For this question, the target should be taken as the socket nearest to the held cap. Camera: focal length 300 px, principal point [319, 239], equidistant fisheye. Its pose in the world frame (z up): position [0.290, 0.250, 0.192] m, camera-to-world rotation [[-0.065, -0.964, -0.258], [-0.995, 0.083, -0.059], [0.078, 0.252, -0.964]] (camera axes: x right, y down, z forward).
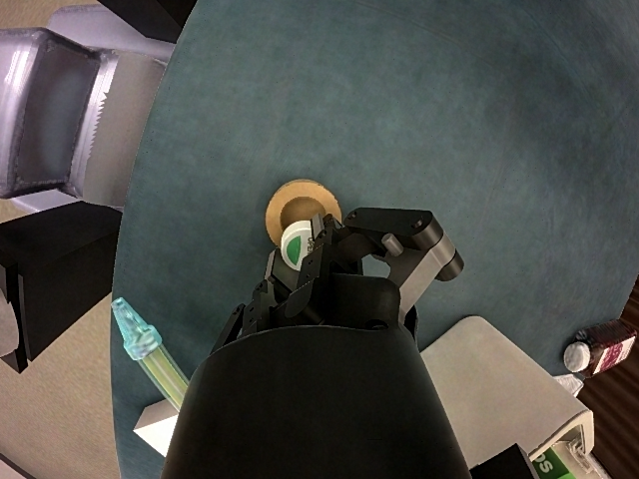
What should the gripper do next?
Swing the held cap's tail end 8.5° up in the image, pivoting on its leading end. Shift the held cap 14.4 mm up in the image. Then push it straight in.
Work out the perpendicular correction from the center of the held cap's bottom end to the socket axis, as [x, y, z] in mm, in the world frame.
[14.3, -0.6, 0.0]
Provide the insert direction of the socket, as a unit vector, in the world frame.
[0.00, 0.00, -1.00]
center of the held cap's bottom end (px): [304, 242]
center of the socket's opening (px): [303, 219]
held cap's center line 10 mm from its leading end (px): [304, 248]
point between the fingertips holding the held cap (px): [304, 247]
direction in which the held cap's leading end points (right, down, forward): [-0.07, -0.39, 0.92]
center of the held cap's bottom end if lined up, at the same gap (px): [303, 221]
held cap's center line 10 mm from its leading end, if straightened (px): [305, 246]
